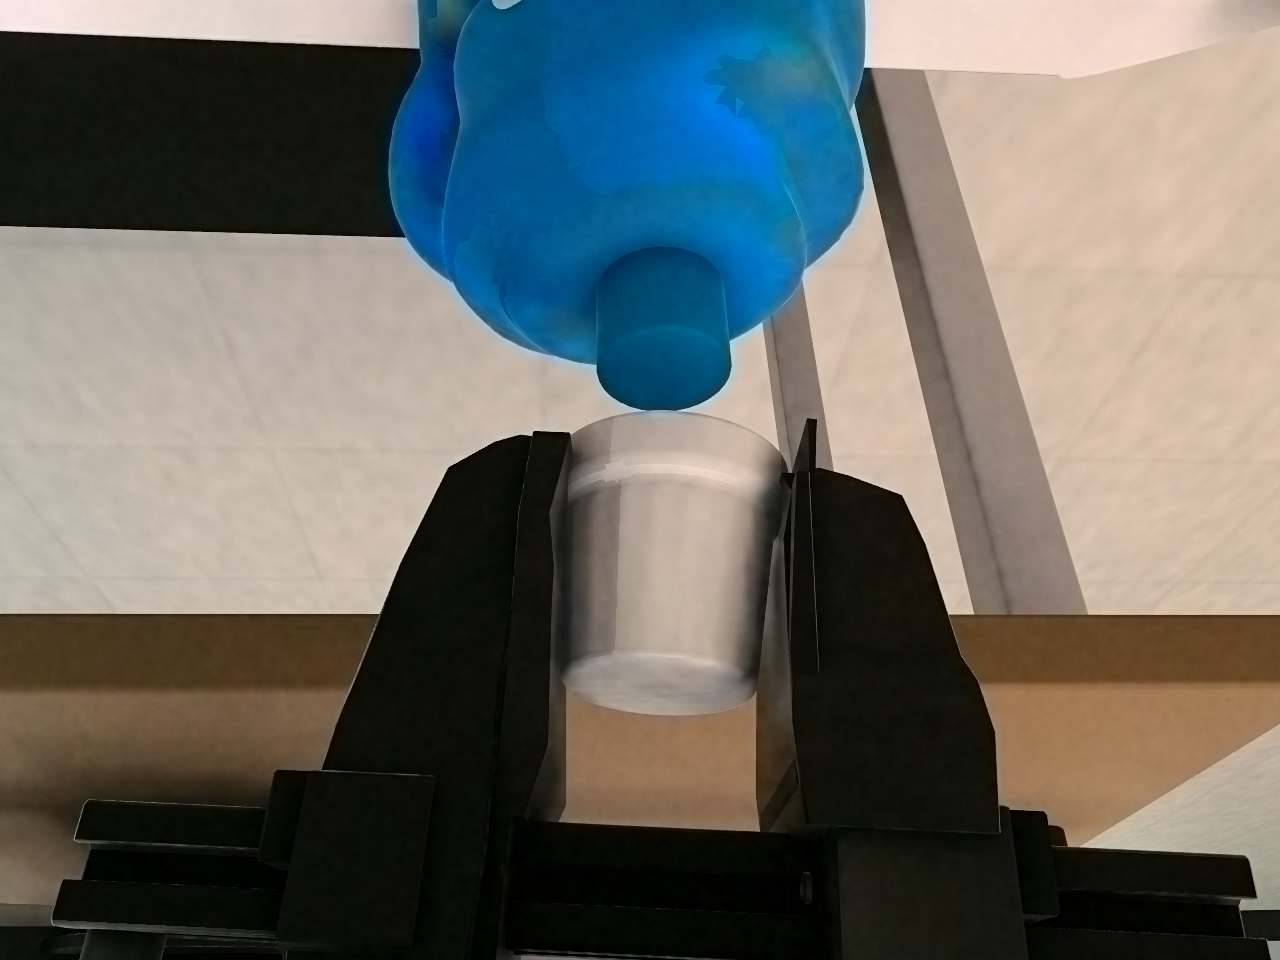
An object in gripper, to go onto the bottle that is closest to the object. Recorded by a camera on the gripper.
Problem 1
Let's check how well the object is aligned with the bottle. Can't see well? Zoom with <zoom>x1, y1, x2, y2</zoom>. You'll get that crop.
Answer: <zoom>380, 160, 990, 770</zoom>
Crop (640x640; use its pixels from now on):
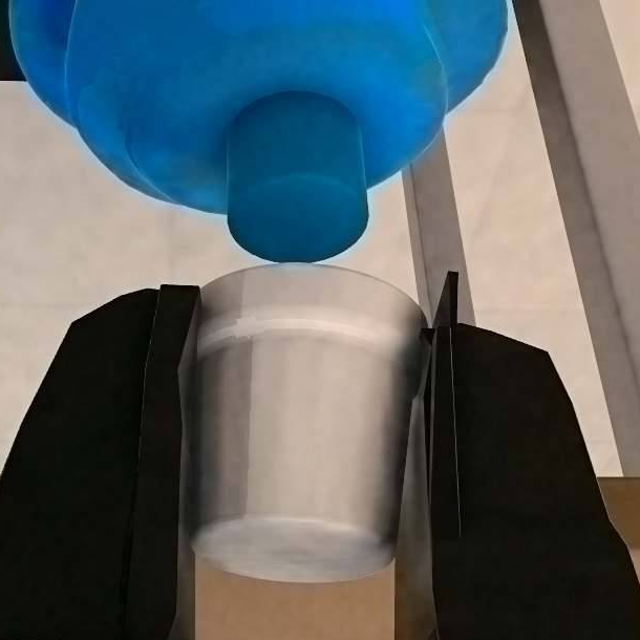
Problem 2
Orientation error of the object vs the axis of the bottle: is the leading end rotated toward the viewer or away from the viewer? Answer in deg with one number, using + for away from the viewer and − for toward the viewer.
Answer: -5
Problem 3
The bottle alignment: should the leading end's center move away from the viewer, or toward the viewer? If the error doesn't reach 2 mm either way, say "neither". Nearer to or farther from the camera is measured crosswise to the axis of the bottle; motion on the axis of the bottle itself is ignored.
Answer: neither
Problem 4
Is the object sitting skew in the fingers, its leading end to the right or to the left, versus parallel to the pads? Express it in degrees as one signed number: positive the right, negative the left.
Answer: +1
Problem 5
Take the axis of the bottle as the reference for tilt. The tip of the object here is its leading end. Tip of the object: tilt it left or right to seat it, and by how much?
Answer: Left by 6°
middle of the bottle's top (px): [298, 223]
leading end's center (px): [305, 325]
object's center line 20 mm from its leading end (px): [294, 513]
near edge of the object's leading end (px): [299, 259]
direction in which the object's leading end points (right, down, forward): [0.07, -0.88, 0.47]
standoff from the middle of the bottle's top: 13.3 mm
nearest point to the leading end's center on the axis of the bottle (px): [304, 325]
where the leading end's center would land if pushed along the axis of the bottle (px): [298, 224]
